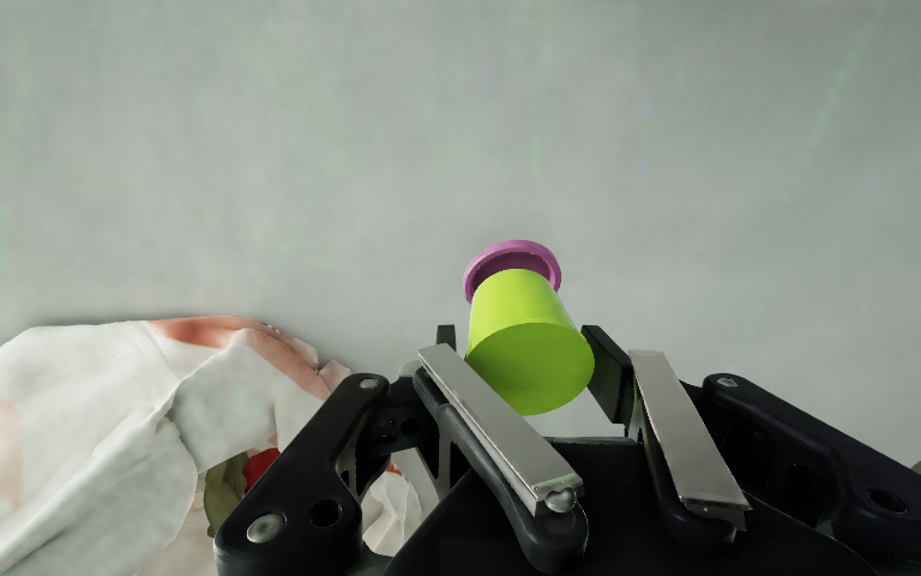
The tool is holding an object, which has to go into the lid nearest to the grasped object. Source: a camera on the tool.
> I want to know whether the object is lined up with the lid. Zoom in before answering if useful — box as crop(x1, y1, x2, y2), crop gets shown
crop(390, 170, 650, 430)
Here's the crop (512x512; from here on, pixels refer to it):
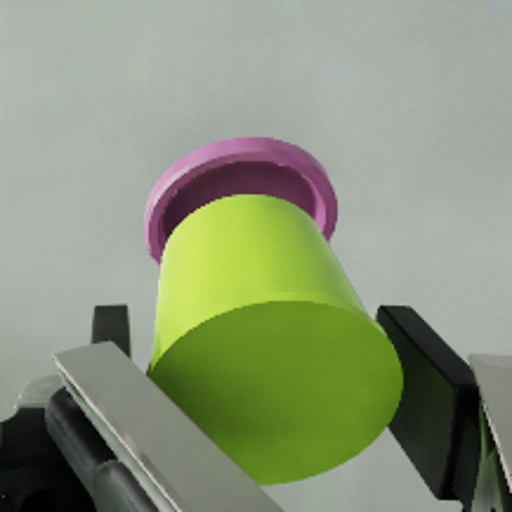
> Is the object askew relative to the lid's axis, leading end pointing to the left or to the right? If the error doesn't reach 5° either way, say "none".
none
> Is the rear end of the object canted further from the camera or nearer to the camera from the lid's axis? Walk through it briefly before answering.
If it were straight, the object would be seen about 41° from end-on
It's seen about 34° from end-on
Its rear end leans 41 - 34 = 7° nearer to the camera, so its leading end points further from the camera
So: Nearer
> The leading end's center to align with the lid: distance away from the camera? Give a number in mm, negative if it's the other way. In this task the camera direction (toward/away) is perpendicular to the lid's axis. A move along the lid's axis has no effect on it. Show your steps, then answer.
Leading end at (242, 259), lid at (240, 226)
Gap along the axis ≈ 23.7 mm
Pushed straight in, it lands at (230, 199)
Its miss has a component of 28.7 px nearer to the camera
Scale that way ≈ 3.08 px/mm
Offset = 28.7 / 3.08 = 9.3 mm
So: 9.3
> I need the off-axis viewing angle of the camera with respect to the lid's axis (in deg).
38°
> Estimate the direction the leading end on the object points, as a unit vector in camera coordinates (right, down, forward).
[-0.04, -0.51, 0.86]
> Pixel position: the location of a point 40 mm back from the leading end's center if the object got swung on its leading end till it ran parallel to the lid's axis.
(268, 393)
